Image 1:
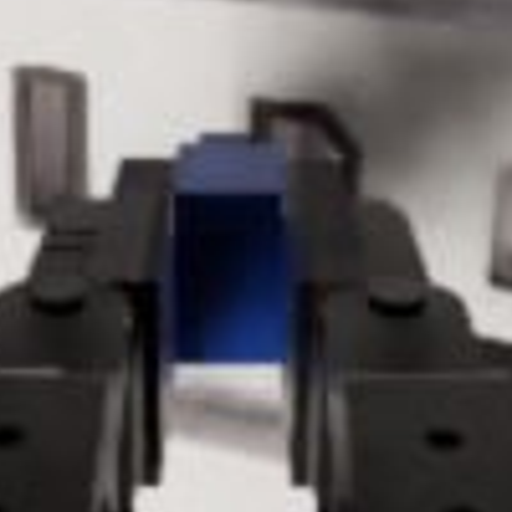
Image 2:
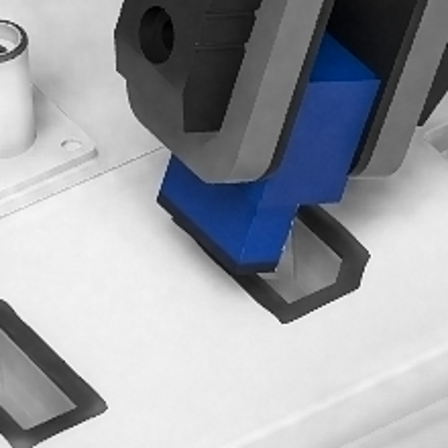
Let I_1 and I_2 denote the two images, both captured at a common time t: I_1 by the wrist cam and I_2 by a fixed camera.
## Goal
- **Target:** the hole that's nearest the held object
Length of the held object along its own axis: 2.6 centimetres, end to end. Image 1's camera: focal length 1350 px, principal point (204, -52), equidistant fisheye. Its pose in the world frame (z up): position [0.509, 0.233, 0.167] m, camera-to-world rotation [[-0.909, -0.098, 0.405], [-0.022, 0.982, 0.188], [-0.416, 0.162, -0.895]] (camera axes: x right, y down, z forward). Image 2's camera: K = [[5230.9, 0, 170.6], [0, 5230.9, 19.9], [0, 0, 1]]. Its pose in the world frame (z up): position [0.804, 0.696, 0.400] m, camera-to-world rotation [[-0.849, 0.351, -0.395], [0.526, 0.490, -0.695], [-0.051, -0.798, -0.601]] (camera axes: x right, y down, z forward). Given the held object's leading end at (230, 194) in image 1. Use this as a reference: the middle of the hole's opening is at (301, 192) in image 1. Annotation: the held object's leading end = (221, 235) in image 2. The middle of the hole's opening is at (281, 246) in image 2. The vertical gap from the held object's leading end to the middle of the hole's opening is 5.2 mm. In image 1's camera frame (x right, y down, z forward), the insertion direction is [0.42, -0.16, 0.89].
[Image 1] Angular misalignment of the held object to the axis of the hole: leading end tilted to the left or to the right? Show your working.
Leading end at (230, 194)
20 mm back along its center line: (228, 258)
If it were straight, that would be at (159, 251)
The difference has a component of 64.3 px to the right
At about 8.18 px/mm, that's 64.3 / 8.18 = 7.9 mm
Its rear end leans asin(7.9 / 20) = 23° that way, so its leading end points to the left
Final answer: Left

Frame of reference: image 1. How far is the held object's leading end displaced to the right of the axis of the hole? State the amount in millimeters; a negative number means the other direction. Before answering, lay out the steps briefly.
Leading end at (230, 194), hole at (301, 192)
Gap along the axis ≈ 5.2 mm
Pushed straight in, it lands at (246, 181)
Its miss has a component of 56.5 px to the left
Scale that way ≈ 7.31 px/mm
Offset = 56.5 / 7.31 = 7.7 mm
Final answer: -7.7
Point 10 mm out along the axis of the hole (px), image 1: (272, 219)
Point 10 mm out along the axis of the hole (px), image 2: (277, 179)
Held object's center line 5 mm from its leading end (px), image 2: (234, 198)
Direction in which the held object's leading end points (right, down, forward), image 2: [-0.28, 0.87, 0.39]
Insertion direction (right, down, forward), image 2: [0.05, 0.80, 0.60]
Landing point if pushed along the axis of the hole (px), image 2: (223, 270)

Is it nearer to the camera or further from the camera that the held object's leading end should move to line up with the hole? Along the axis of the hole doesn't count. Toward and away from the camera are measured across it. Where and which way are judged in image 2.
Further

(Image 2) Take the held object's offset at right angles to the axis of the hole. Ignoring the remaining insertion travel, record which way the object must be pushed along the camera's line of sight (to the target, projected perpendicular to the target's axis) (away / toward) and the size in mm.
Away, 3.8 mm

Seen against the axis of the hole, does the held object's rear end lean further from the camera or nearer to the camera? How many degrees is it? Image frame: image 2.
12 degrees further
